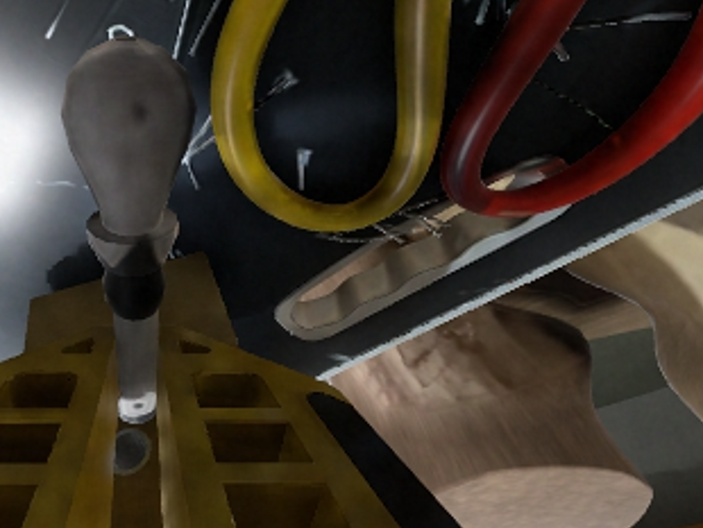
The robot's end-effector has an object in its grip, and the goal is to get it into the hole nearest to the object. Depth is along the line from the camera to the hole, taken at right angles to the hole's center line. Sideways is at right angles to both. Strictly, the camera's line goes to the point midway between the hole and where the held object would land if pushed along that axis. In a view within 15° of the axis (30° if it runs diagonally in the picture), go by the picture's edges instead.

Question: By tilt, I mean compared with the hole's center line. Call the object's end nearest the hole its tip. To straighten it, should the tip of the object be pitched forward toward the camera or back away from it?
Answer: The tip should be pitched forward toward the camera.
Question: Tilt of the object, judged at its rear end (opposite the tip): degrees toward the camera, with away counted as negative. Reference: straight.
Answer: 7°
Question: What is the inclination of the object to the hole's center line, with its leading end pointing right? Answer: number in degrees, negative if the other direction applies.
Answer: -13
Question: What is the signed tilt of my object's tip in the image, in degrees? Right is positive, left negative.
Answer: -13°
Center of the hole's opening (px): (127, 450)
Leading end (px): (138, 415)
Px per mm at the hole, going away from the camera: 3.8
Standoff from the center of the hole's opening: 11.6 mm
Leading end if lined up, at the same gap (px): (113, 426)
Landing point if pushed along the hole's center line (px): (150, 440)
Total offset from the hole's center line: 6.1 mm
